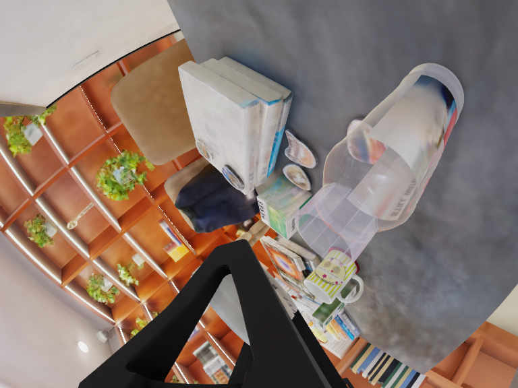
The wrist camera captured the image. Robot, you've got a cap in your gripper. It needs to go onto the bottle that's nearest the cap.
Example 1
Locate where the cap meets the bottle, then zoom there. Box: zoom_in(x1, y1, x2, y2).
zoom_in(170, 130, 400, 360)
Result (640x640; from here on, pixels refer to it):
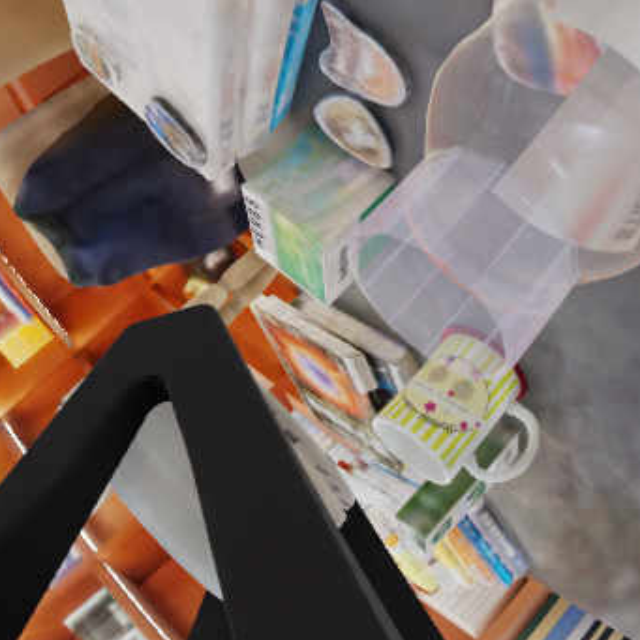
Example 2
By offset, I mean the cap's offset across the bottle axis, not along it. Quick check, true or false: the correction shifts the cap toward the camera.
True
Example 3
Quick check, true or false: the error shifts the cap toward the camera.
False
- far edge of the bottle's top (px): (398, 334)
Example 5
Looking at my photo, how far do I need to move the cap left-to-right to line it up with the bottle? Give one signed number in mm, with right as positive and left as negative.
+6.1 mm
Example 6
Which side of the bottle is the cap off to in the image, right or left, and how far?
Left, 6.1 mm
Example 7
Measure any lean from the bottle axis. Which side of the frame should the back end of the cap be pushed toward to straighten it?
Right
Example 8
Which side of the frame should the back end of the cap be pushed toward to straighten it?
Right
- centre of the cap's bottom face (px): (270, 418)
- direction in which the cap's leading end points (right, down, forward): [0.74, -0.59, 0.32]
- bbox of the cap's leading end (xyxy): [190, 327, 356, 503]
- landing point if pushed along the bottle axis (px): (396, 288)
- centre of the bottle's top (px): (425, 308)
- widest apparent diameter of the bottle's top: 208 px
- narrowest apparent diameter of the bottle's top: 87 px
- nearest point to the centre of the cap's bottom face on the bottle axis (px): (299, 443)
